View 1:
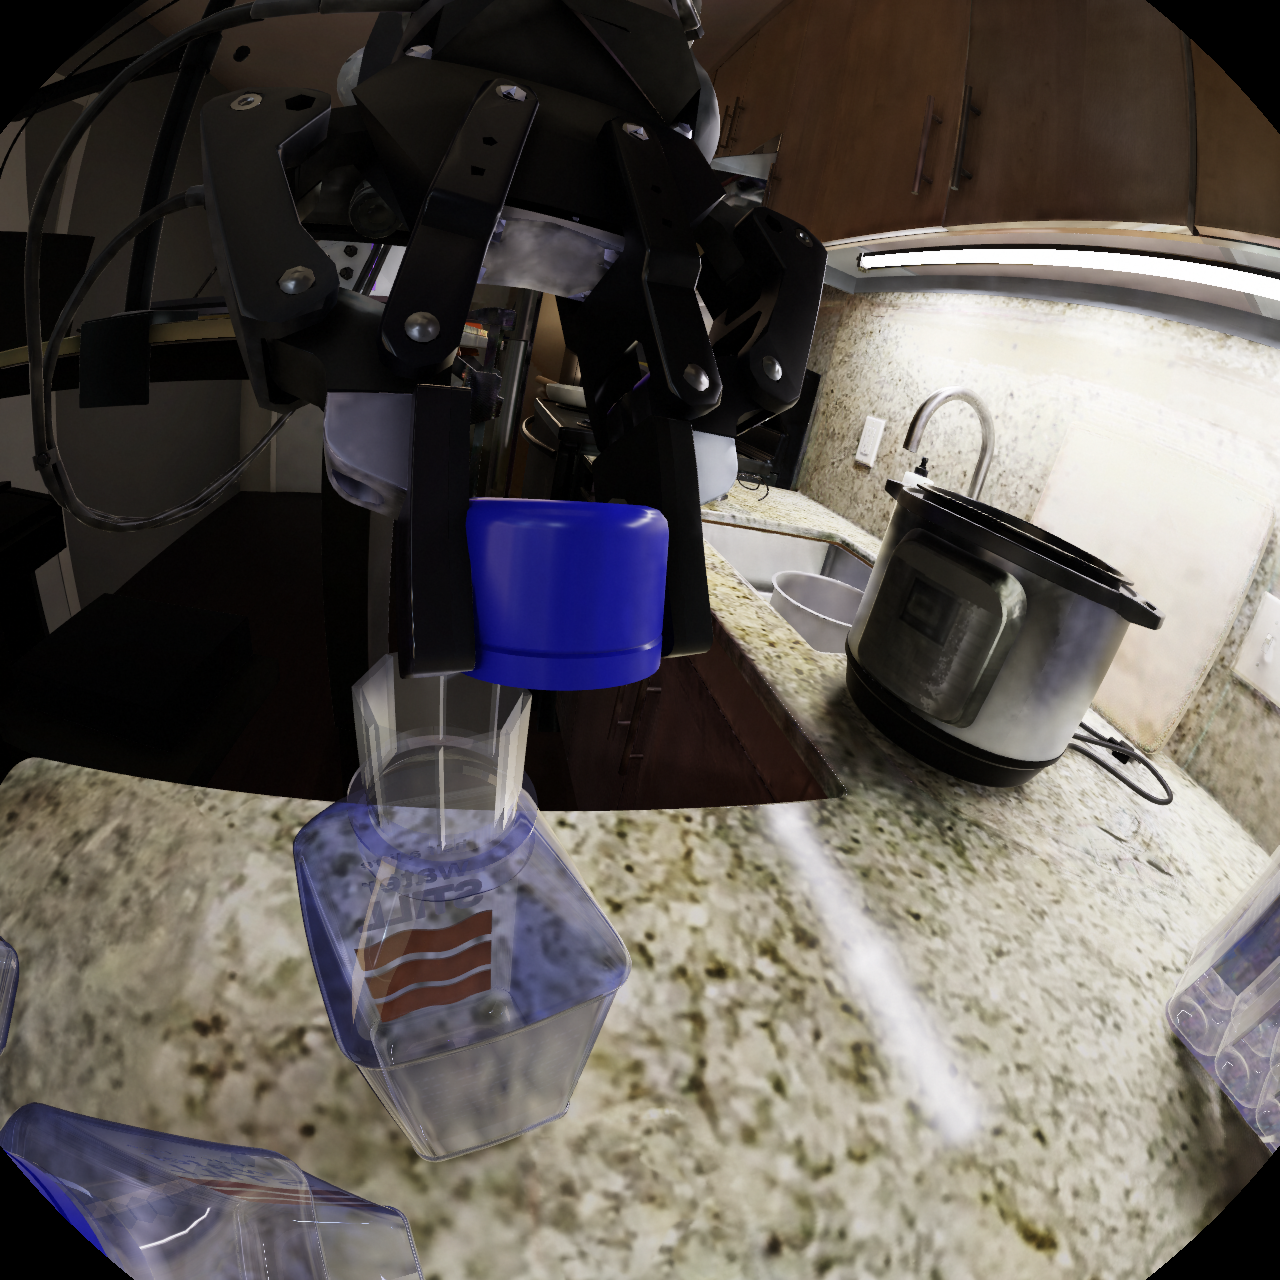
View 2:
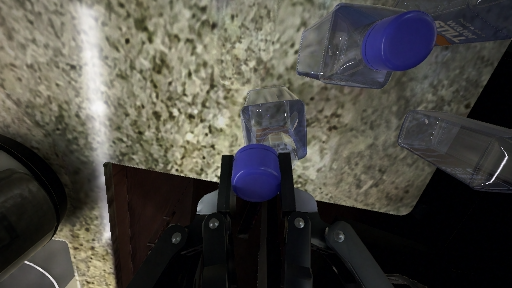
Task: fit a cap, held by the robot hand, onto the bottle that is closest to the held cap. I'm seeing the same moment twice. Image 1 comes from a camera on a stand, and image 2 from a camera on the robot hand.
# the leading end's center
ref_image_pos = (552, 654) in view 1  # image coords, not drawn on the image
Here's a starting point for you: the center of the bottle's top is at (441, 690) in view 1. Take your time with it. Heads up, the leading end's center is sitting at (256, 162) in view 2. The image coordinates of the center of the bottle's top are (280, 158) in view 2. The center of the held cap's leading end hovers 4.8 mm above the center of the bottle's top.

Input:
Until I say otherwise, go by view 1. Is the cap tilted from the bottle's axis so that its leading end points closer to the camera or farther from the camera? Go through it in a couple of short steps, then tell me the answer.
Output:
If it were straight, the cap would be seen about 60° from end-on
It's seen about 74° from end-on
Its back end leans 74 - 60 = 14° farther from the camera, so its leading end points closer to the camera
Final answer: closer
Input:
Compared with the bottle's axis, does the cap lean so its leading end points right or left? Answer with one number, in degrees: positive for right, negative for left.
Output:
5
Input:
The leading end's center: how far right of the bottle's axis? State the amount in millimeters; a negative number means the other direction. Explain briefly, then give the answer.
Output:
Leading end at (552, 654), bottle at (441, 690)
Gap along the axis ≈ 4.8 mm
Pushed straight on, it lands at (549, 681)
Its miss has a component of 106.7 px right
Scale that way ≈ 6.77 px/mm
Offset = 106.7 / 6.77 = 15.8 mm
Final answer: 15.8
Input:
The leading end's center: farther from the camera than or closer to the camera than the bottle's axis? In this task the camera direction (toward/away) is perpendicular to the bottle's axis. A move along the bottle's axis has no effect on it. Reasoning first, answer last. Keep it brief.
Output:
View 1: leading end at (552, 654), bottle at (441, 690)
View 2: leading end at (256, 162), bottle at (280, 158)
Let g be the gap along the axis, d the offset away from view 1's camera, and s the offset to the right in view 1
s ≈ 15.8 mm
In view 1 it looks 5.7 mm out along the axis: 0.82 g + 0.57 d - 0.07 s = 5.7
In view 2 it looks -16.2 mm across the axis (right is positive): -0.49 d - 0.87 s = -16.2
Solving: g = 4.8 mm, d = 5.0 mm
Final answer: farther
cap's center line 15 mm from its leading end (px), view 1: (557, 553)
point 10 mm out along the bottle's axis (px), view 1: (443, 629)
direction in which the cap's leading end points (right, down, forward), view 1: [-0.07, 0.97, 0.24]
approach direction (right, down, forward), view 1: [-0.20, 0.87, 0.45]
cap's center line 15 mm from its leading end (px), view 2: (256, 178)
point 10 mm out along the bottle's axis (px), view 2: (281, 165)
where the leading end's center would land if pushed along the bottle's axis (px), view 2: (256, 159)
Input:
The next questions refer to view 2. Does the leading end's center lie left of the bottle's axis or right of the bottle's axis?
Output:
left
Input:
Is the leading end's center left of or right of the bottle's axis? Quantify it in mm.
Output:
16.5 mm left
